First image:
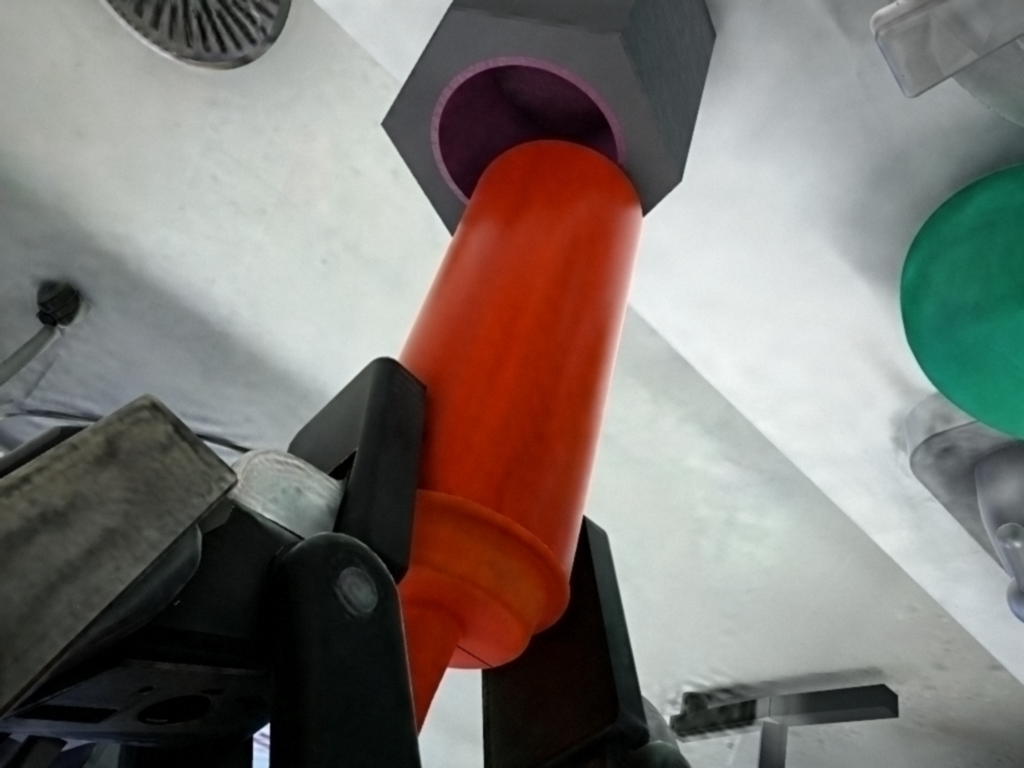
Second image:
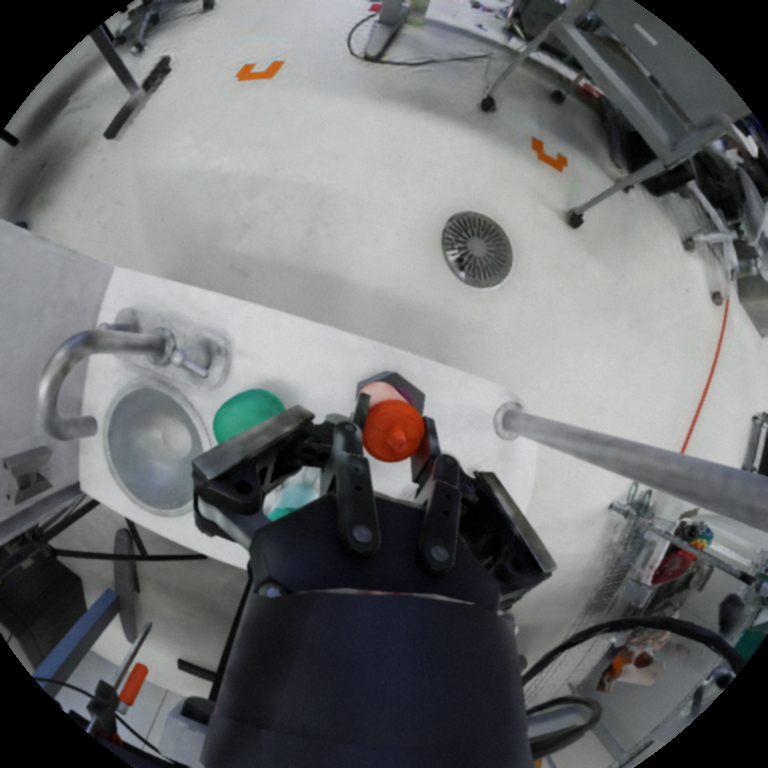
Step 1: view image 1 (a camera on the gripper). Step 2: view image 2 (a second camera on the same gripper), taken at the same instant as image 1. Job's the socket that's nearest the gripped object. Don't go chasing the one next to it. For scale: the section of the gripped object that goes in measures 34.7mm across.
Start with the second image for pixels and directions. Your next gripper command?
Tilt the gripped object's back end 4° toward the top of the picture, pivoting on its leading end. Move the gripped object 0.0115 m to the right and 0.0062 m toward the bottom of the picture. Then push it straight in.
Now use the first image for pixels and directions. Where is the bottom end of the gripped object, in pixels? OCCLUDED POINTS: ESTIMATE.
[557, 215]
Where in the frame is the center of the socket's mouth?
[526, 153]
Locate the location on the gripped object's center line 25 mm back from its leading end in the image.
[532, 293]
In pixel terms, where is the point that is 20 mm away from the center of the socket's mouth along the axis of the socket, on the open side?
[498, 213]
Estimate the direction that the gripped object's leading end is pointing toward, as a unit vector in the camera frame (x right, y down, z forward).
[0.22, -0.70, 0.68]
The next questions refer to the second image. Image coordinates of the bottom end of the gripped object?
[378, 403]
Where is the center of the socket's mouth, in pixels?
[391, 409]
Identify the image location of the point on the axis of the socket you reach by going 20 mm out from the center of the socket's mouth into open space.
[395, 413]
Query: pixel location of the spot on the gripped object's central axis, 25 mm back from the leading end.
[381, 409]
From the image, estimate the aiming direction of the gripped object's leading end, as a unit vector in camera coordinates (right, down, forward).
[-0.11, -0.12, 0.99]
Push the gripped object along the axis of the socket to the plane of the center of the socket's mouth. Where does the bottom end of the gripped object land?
[377, 402]
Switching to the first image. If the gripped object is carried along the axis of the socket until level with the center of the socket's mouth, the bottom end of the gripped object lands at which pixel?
[562, 203]
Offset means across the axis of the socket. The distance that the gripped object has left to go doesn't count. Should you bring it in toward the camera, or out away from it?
In toward the camera
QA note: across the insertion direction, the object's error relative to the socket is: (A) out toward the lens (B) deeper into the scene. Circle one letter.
B
